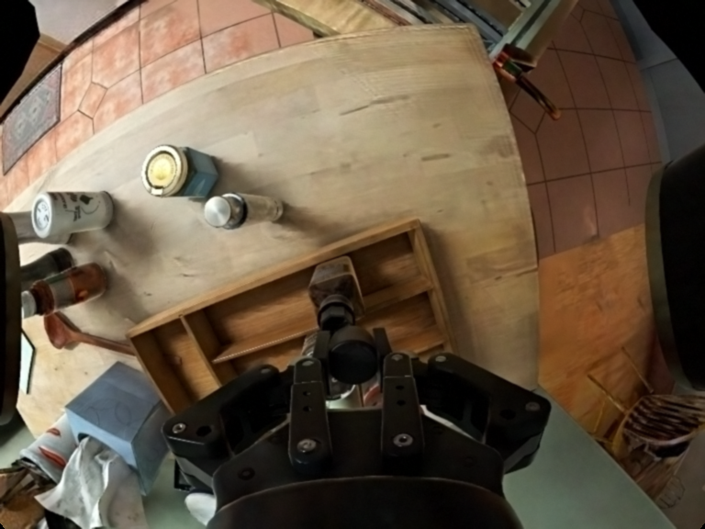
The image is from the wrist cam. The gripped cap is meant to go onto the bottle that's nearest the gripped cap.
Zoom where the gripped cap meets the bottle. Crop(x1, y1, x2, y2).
crop(300, 280, 410, 390)
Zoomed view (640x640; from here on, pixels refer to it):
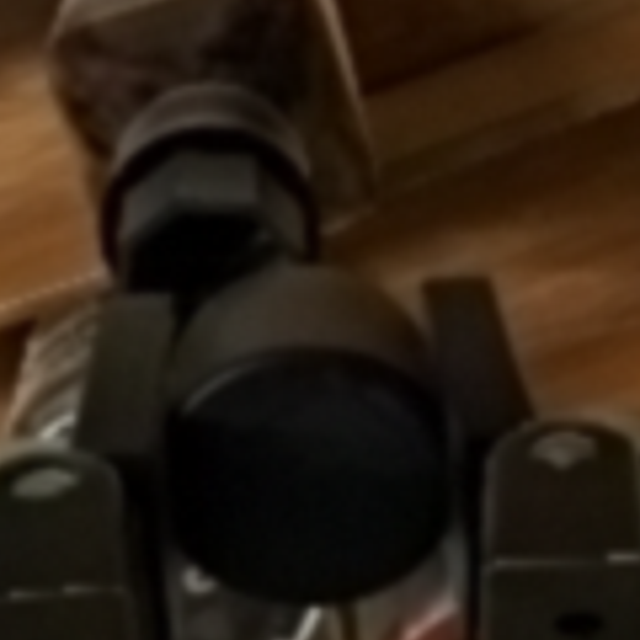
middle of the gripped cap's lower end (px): [302, 385]
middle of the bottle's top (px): [209, 289]
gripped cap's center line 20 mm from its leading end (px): [308, 483]
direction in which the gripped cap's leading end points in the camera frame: [-0.03, -0.18, 0.98]
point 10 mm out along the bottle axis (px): [208, 328]
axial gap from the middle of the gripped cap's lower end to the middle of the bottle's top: 17 mm
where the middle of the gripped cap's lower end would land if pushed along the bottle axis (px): [295, 314]
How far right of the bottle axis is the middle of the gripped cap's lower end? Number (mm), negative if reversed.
9
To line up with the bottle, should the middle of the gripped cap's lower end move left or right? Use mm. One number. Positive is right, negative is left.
-9
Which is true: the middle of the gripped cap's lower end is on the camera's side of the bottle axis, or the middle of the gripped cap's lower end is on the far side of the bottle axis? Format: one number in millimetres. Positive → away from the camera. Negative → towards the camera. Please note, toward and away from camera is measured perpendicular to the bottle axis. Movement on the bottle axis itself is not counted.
3
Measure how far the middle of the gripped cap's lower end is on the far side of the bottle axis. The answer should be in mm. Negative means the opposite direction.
3
